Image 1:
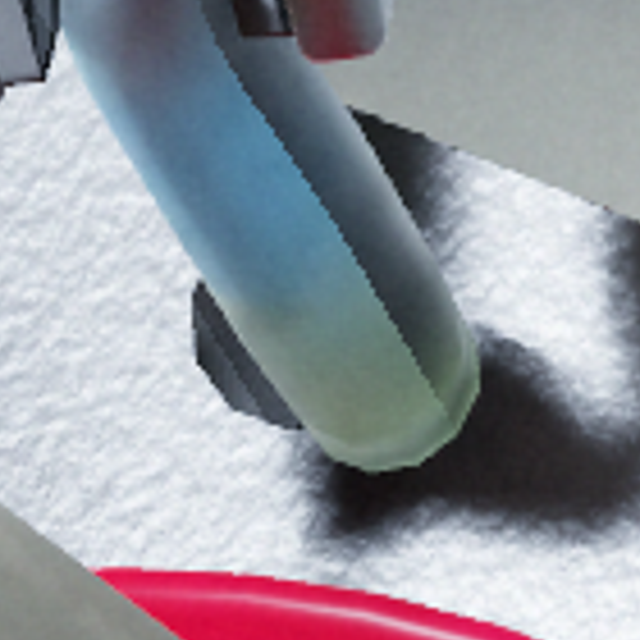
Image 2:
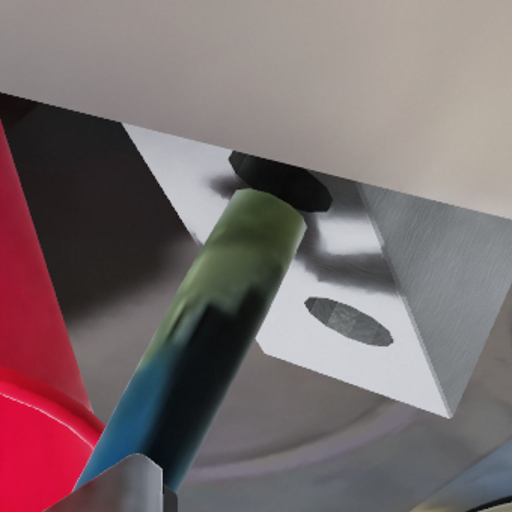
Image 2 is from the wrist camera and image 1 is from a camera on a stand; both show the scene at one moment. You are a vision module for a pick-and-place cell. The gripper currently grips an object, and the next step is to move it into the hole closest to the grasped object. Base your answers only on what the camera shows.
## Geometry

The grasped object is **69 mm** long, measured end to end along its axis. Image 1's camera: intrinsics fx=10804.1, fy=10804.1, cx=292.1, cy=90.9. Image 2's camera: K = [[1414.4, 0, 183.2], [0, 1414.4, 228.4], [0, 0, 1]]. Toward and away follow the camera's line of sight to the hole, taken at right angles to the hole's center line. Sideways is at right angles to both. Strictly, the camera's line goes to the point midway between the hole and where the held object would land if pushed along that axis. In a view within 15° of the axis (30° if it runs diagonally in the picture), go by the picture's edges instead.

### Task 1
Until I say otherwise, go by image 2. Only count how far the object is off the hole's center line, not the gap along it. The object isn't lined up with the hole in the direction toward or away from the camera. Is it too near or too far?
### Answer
Too far

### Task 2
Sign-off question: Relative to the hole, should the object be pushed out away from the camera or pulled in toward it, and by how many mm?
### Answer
In toward the camera, 6 mm

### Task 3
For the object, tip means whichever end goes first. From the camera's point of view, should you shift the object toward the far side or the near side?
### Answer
The near side

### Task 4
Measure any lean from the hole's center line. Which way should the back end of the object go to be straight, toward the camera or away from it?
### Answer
Away from the camera, by 4°.

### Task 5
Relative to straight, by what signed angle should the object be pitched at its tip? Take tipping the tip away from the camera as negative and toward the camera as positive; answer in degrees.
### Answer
+4°
